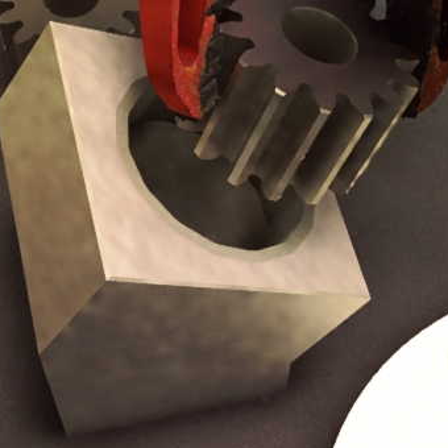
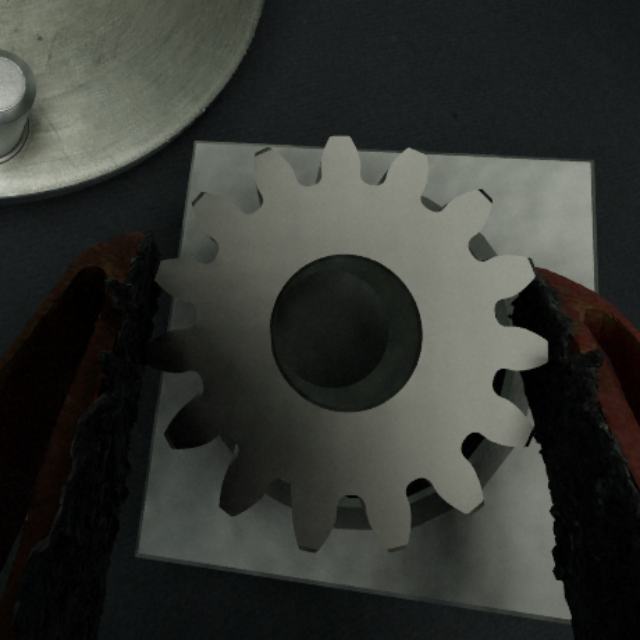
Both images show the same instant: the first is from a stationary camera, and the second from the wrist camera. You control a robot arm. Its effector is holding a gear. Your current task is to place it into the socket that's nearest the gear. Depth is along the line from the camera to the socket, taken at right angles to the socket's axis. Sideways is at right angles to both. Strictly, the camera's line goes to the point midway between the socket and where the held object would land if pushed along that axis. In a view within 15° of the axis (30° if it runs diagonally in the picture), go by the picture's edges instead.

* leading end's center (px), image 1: [269, 125]
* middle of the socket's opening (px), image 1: [218, 161]
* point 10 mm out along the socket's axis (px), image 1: [243, 134]
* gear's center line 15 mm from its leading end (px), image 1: [298, 73]
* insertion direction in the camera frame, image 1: [-0.48, 0.54, 0.69]
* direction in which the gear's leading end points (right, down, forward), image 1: [-0.31, 0.63, 0.72]
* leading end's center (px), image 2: [331, 328]
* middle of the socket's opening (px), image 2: [362, 346]
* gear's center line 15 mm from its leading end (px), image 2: [339, 329]
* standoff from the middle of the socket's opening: 14.8 mm
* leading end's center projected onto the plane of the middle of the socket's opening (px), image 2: [341, 338]
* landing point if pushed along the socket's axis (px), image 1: [231, 166]
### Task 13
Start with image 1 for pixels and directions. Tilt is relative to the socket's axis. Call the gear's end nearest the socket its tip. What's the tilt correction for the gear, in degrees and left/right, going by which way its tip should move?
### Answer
11° left
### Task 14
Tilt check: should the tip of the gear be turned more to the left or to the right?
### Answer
left
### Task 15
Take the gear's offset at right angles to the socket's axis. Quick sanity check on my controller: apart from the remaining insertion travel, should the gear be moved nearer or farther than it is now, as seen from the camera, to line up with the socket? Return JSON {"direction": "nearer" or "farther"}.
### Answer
{"direction": "nearer"}
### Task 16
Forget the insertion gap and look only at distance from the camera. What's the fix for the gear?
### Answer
Move it toward the camera.
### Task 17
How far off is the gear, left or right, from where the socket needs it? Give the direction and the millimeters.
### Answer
2.7 mm right
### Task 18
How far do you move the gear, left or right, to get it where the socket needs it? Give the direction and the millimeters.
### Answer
2.7 mm left
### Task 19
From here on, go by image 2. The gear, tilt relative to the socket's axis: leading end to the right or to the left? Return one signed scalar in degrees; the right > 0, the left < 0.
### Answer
-9
